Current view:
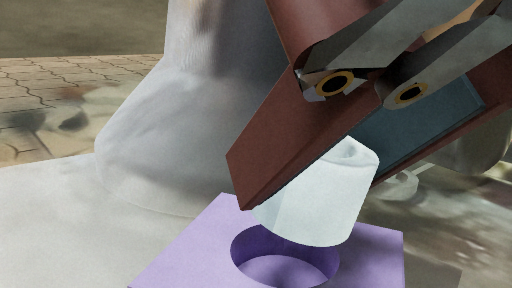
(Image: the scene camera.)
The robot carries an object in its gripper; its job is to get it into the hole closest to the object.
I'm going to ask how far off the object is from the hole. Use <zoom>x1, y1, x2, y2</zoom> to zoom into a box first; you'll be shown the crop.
<zoom>130, 38, 380, 288</zoom>
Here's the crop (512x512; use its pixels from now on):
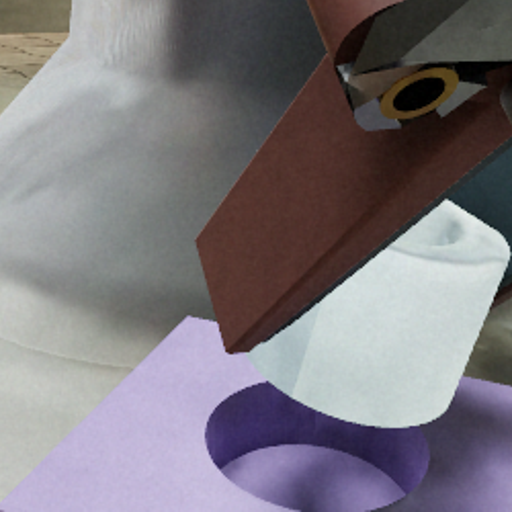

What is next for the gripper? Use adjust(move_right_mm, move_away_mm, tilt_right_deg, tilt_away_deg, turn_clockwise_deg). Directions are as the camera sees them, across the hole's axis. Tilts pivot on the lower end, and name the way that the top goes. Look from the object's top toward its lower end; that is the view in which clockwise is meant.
adjust(-3.7, 0.5, -11, 1, 0)

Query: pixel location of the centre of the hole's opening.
[316, 436]

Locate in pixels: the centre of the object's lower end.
[345, 355]

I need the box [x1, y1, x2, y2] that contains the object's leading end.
[240, 297, 451, 426]

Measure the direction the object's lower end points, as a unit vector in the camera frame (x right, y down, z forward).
[-0.24, 0.90, 0.37]

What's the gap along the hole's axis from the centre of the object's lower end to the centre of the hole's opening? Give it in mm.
17.7 mm

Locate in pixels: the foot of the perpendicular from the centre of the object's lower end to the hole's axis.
[324, 351]

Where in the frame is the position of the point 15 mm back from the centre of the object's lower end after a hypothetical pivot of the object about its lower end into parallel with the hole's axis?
[354, 275]

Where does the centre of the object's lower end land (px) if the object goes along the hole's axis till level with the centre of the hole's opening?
[336, 441]
